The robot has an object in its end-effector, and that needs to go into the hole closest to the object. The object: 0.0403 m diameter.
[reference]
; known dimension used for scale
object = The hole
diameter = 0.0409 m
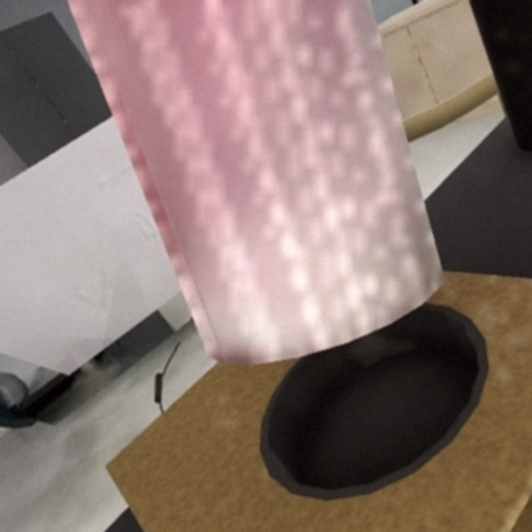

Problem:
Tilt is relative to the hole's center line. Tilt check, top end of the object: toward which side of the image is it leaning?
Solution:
Right

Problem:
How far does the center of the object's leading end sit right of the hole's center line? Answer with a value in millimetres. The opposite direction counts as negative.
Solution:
+1.1

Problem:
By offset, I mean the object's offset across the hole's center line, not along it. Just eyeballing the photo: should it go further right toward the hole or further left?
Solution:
It should go further left.

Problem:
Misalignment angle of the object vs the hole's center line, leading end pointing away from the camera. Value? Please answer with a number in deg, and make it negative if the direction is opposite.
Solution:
-11

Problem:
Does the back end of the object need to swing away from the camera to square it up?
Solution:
No

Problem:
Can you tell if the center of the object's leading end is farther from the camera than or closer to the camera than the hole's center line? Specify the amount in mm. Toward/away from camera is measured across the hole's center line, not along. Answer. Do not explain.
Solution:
1.8 mm farther

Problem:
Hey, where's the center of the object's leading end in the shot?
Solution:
[324, 304]

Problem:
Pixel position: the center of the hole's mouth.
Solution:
[366, 384]

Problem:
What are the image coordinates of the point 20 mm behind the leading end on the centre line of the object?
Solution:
[286, 189]

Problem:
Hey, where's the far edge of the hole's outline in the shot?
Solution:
[335, 333]

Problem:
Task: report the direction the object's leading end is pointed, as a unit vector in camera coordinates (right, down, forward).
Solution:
[0.29, 0.93, 0.23]

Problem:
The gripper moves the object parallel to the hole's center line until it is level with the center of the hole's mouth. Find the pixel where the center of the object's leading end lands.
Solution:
[368, 375]

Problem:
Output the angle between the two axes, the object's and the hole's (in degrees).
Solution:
17
